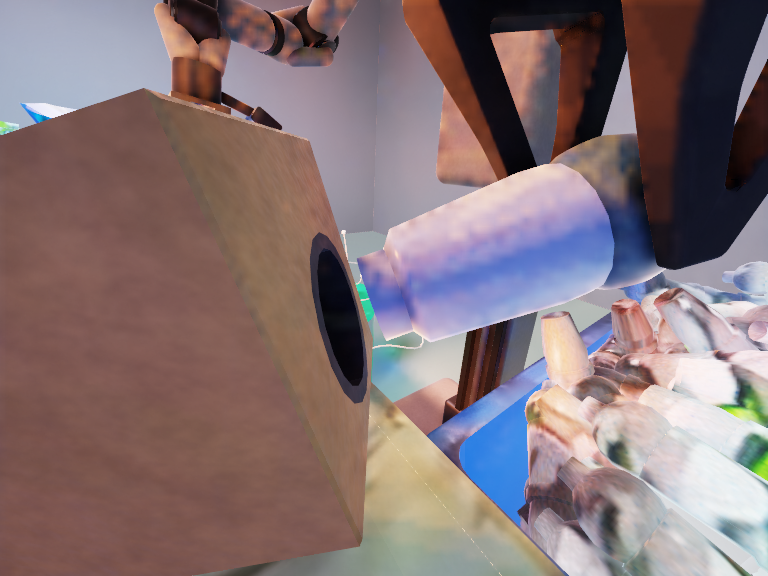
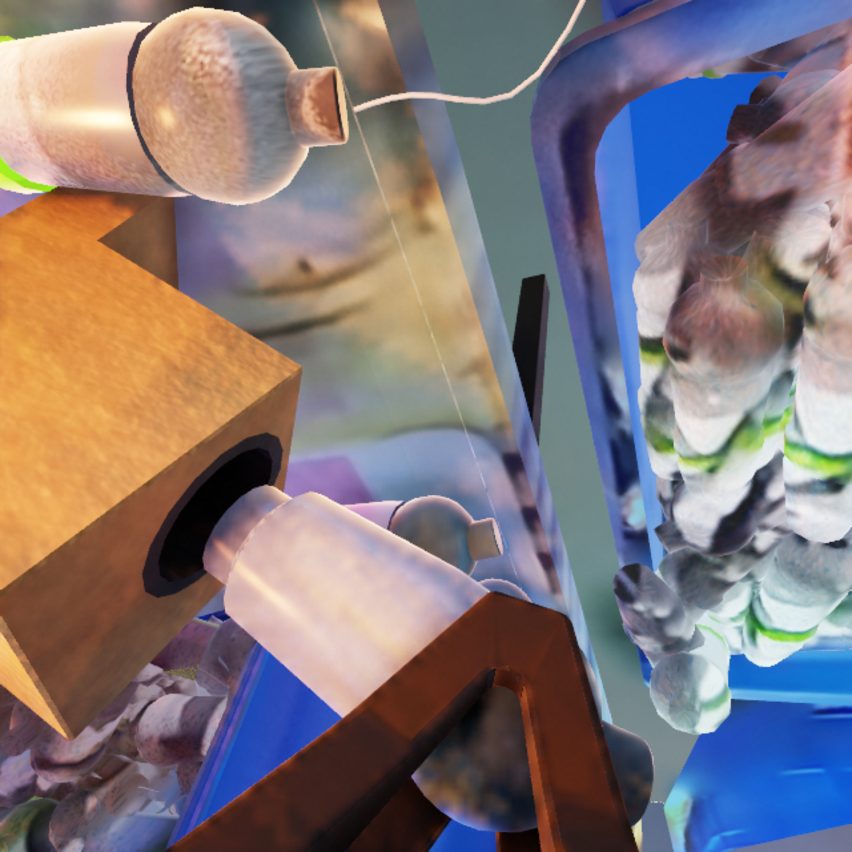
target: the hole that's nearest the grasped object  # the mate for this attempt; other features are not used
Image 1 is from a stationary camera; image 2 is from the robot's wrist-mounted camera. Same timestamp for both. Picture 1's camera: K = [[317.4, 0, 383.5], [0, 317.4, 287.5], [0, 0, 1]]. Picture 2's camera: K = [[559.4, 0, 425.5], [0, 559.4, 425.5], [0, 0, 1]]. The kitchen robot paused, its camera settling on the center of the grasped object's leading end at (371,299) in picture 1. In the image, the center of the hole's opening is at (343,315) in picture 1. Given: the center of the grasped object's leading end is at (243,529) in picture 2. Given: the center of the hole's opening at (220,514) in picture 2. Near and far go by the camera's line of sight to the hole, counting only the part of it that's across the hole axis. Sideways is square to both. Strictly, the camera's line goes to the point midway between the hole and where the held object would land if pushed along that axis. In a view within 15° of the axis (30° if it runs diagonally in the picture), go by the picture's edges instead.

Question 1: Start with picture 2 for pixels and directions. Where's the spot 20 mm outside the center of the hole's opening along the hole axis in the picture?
(292,564)
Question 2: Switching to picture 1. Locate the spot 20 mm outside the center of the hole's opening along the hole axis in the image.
(422,296)
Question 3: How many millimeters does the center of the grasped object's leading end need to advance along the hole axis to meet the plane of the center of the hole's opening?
7.5 mm
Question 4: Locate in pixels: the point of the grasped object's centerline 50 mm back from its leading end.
(557,231)
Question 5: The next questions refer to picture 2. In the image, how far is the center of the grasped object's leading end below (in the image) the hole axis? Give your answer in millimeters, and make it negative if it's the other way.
0.0
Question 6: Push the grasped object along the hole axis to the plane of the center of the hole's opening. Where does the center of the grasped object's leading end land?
(216,511)
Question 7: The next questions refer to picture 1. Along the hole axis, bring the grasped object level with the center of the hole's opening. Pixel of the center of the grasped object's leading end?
(343,306)
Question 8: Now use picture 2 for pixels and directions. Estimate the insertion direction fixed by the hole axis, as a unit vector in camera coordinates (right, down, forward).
[-0.84, -0.51, 0.17]
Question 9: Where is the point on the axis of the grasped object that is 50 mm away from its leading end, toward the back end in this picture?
(440,667)
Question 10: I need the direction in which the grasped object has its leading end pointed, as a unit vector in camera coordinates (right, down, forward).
[-0.84, -0.46, 0.30]
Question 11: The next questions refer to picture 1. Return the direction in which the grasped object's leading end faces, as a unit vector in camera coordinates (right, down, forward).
[-0.94, 0.34, 0.00]
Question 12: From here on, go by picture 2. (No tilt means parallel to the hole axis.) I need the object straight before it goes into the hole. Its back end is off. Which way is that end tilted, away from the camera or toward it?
Toward the camera.
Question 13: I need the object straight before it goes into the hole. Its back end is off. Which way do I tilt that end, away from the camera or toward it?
Away from the camera.
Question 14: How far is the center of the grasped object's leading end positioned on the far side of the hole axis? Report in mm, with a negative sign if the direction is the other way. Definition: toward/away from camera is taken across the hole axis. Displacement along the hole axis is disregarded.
-3.0
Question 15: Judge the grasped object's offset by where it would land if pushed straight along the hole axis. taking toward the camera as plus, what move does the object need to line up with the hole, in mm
-3.0 mm
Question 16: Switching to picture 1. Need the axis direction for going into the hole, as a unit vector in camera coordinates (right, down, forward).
[-0.97, 0.24, 0.09]
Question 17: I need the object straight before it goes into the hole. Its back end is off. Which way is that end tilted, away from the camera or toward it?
Away from the camera.
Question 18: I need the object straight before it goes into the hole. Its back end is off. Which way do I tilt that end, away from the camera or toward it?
Toward the camera.
